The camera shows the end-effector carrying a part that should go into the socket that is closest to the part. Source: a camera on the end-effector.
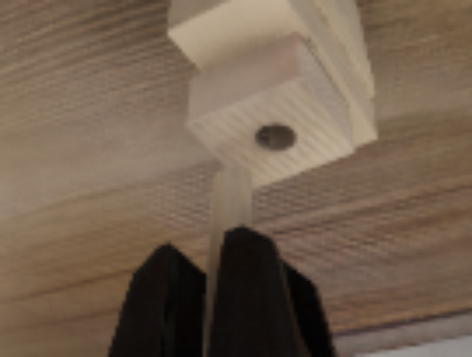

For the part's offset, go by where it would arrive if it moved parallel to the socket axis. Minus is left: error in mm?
-10 mm

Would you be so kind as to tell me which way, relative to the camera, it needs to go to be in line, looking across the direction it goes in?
Toward the camera
